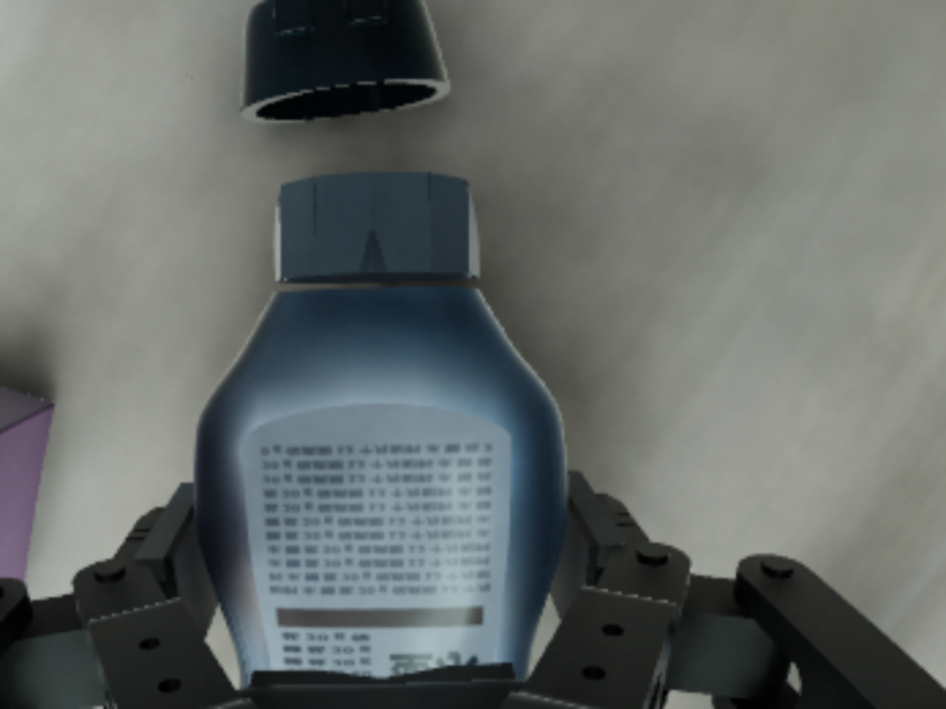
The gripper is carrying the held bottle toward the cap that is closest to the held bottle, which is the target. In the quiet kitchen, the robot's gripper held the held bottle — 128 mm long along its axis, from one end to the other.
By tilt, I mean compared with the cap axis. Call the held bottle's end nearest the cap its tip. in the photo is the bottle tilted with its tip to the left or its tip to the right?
right
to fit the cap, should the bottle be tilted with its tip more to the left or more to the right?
left
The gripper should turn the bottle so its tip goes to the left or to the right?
So the tip goes to the left.
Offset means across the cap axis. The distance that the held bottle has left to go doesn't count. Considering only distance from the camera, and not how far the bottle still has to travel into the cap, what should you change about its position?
Move it farther from the camera
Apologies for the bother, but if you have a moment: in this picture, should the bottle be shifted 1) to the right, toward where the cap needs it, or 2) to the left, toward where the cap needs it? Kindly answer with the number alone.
2
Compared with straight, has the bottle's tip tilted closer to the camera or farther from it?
Farther from the camera.
